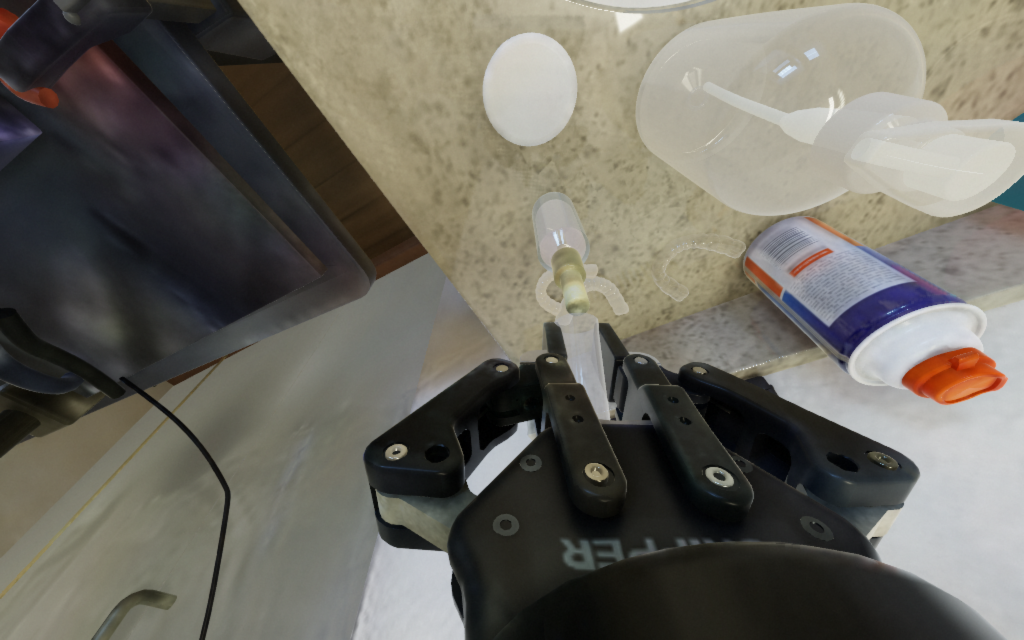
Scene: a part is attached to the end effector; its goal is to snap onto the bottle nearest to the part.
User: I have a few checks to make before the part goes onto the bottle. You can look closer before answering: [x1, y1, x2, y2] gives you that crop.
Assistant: [500, 230, 650, 380]
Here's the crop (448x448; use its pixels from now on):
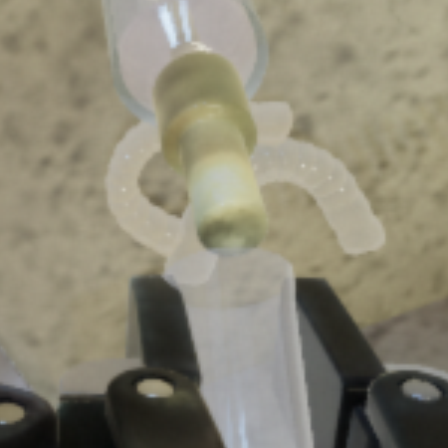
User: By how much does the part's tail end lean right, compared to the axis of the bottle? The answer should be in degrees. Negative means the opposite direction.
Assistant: -7
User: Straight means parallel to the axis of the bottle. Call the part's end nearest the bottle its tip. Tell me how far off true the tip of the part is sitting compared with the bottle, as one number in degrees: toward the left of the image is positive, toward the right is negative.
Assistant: -7°
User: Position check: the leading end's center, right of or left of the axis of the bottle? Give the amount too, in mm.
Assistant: Left, 3.0 mm
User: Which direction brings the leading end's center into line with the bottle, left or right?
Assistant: Right
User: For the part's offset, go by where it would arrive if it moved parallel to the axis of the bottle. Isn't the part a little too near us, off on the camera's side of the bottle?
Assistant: No
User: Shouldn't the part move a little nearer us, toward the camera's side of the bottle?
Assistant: Yes
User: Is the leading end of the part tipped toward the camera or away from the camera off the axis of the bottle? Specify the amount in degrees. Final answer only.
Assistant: Toward, 21°
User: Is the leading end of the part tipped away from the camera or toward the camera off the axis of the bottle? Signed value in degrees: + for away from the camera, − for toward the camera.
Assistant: -21
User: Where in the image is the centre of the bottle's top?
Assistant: (233, 231)
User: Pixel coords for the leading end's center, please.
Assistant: (226, 279)
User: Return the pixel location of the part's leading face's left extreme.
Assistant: (161, 288)
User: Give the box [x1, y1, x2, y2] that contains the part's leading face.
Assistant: [160, 246, 293, 309]
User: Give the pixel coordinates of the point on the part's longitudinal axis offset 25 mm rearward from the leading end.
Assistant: (240, 424)
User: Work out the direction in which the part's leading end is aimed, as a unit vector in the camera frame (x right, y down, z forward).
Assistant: [0.01, -0.87, 0.50]
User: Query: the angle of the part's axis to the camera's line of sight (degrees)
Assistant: 61°
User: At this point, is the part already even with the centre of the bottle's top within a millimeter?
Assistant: No
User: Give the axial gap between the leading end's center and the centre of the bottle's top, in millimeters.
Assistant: 9.3 mm
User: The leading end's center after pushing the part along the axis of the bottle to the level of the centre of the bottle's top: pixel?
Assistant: (218, 245)
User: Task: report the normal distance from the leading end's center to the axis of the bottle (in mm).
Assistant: 3.6 mm
